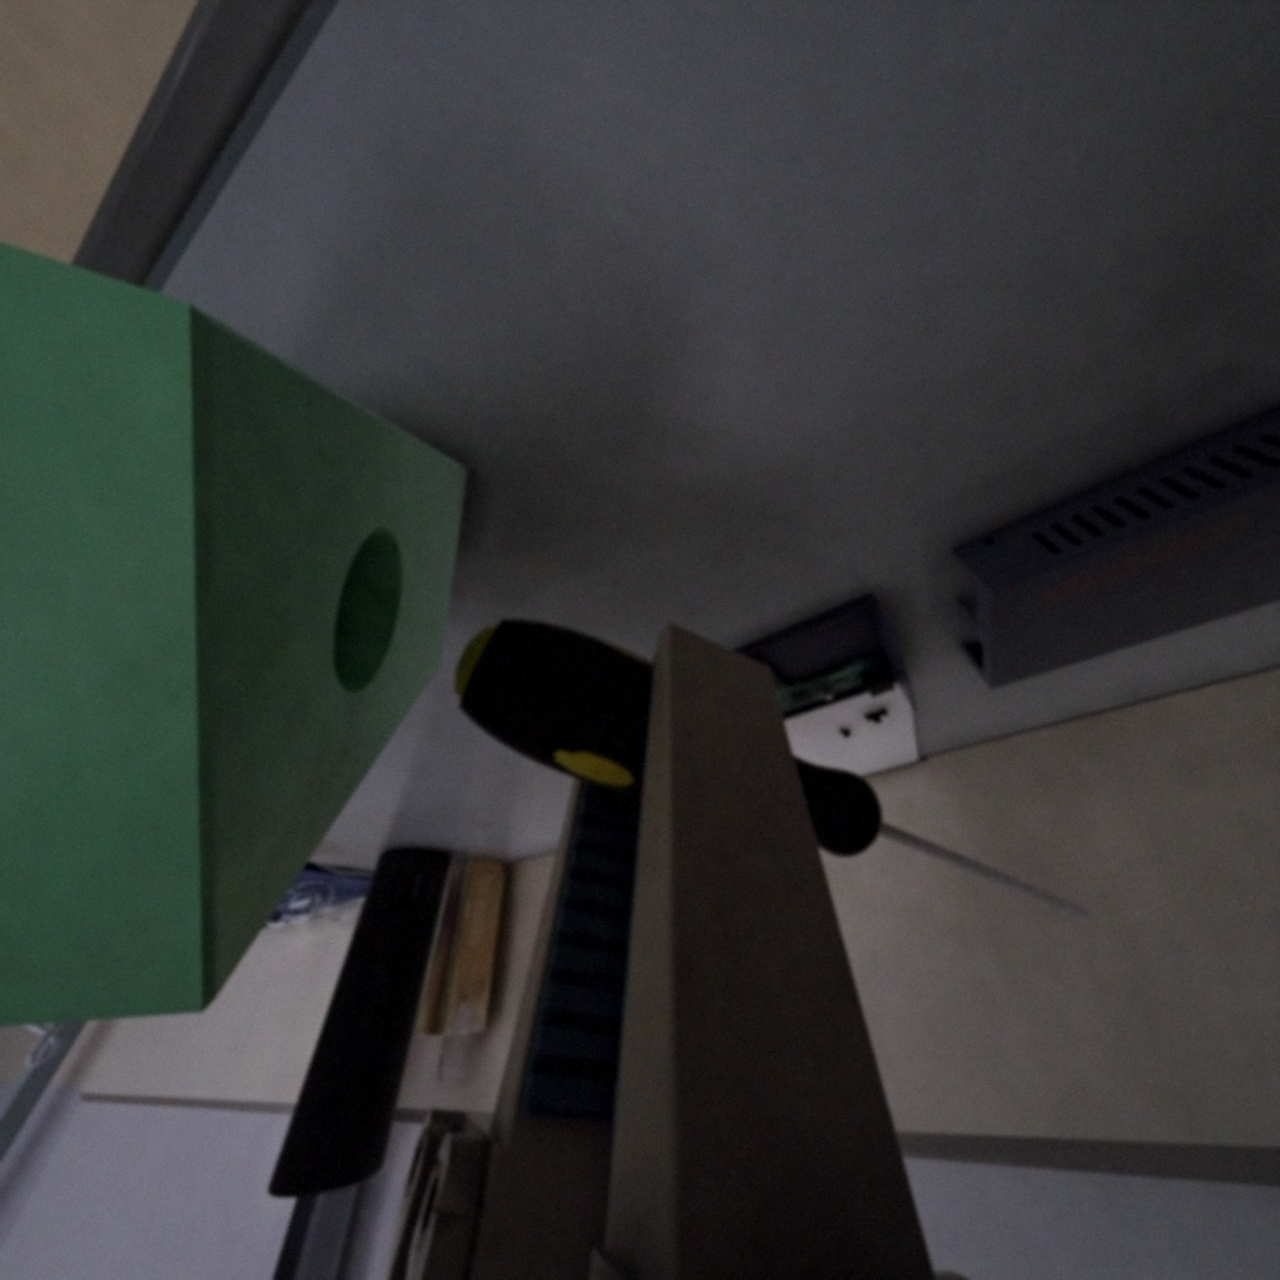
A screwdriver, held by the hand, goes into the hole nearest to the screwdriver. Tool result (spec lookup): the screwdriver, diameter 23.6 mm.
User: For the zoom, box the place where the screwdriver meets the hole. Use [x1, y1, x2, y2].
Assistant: [140, 300, 670, 830]
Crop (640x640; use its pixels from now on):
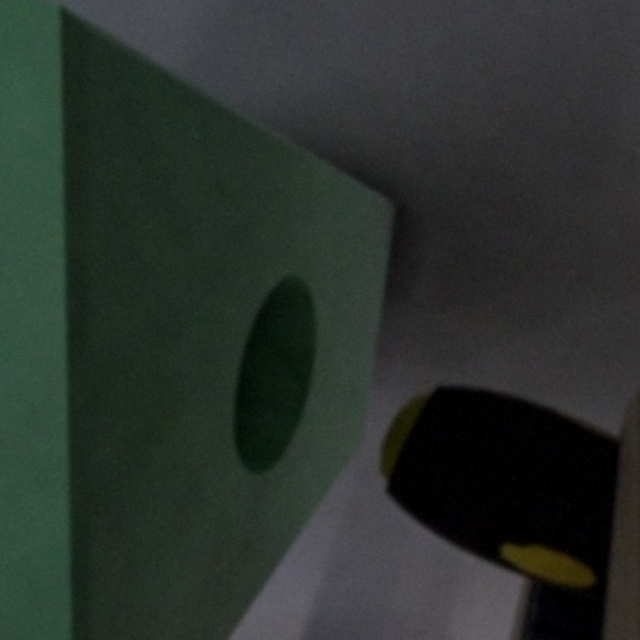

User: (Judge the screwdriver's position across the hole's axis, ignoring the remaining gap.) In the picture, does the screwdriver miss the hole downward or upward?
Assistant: It misses downward in the picture.

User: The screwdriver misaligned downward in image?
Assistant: Yes

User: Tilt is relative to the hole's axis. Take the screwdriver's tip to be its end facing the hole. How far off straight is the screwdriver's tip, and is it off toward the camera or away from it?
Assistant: 2°, away from the camera

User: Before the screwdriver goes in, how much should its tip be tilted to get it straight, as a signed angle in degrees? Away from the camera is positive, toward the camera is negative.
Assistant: -2°

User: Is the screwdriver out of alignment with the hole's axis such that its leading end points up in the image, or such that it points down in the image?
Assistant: up

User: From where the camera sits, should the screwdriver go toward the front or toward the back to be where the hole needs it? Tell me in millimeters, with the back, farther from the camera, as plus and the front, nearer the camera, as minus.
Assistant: +3.8 mm
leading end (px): (389, 427)
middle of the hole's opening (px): (282, 375)
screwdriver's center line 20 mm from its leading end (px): (526, 484)
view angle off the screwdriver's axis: 82°
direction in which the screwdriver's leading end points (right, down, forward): [-0.88, -0.42, -0.22]
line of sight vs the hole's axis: 73°
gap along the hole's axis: 14.7 mm
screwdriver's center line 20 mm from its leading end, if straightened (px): (535, 450)
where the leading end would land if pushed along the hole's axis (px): (264, 408)
